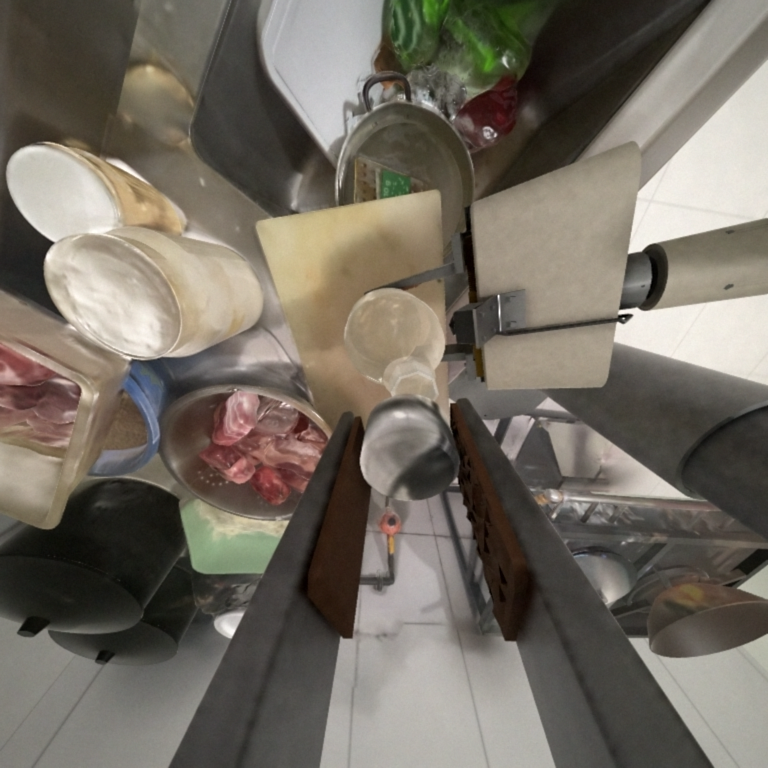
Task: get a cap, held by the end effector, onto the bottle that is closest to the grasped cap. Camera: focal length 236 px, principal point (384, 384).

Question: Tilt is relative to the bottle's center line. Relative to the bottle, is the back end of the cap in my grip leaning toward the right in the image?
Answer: No
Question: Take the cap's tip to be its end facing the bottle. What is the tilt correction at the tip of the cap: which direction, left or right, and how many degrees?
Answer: Left, 6°
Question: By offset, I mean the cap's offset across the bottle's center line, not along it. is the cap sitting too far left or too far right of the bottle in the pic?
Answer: too far left
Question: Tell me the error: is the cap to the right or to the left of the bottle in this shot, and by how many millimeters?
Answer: To the left, 7.0 millimeters
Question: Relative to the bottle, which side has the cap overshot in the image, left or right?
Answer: Left
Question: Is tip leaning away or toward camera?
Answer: toward
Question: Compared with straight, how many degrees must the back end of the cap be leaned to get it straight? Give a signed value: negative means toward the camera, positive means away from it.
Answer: -3°
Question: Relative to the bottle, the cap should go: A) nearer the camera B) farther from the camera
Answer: B
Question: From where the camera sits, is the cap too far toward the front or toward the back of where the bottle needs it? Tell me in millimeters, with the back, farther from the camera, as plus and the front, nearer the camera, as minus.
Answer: -6.0 mm
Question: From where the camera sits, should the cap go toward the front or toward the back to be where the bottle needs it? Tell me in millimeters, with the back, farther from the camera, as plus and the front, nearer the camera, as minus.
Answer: +6.0 mm
